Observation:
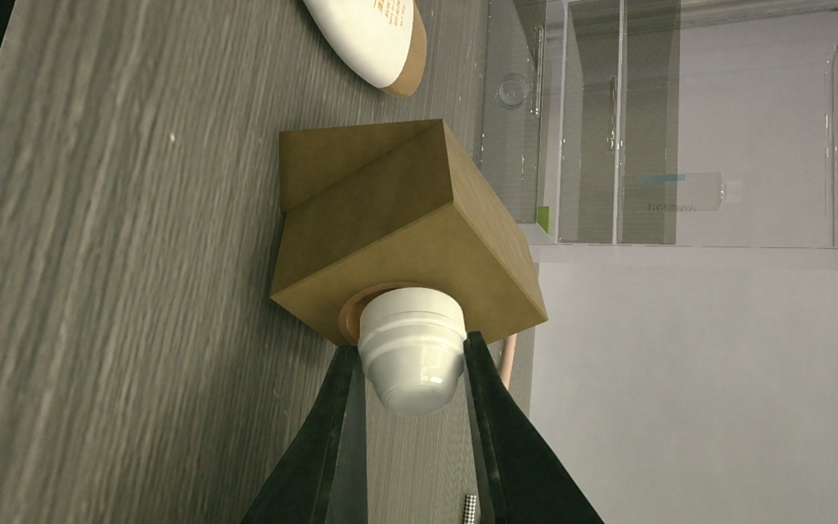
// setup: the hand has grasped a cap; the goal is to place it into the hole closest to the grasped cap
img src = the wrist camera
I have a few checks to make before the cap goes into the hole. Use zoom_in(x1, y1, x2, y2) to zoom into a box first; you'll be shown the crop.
zoom_in(300, 220, 550, 470)
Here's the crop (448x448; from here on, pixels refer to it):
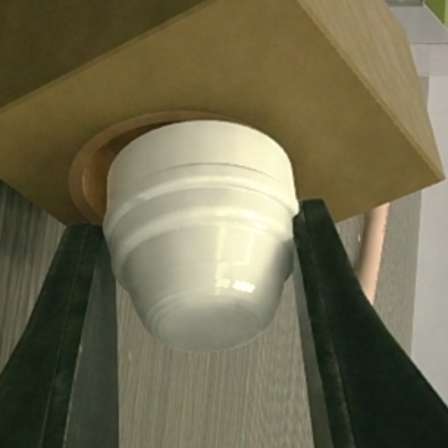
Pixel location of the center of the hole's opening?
[179, 184]
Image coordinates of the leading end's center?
[200, 179]
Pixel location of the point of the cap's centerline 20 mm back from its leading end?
[205, 274]
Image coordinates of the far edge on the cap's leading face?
[200, 231]
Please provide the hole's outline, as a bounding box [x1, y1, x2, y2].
[82, 120, 276, 240]
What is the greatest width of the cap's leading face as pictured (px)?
184
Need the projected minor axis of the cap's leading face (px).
111
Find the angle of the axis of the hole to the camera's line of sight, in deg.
52
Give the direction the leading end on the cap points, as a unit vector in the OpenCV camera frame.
[-0.06, -0.73, 0.69]
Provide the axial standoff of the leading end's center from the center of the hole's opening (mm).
4
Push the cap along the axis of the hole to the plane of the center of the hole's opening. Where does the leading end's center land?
[199, 164]
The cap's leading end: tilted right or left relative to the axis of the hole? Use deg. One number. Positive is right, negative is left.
-1
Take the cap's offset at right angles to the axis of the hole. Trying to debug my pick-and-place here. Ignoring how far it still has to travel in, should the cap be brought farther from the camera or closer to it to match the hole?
Farther
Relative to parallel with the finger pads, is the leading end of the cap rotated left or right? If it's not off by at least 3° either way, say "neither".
neither
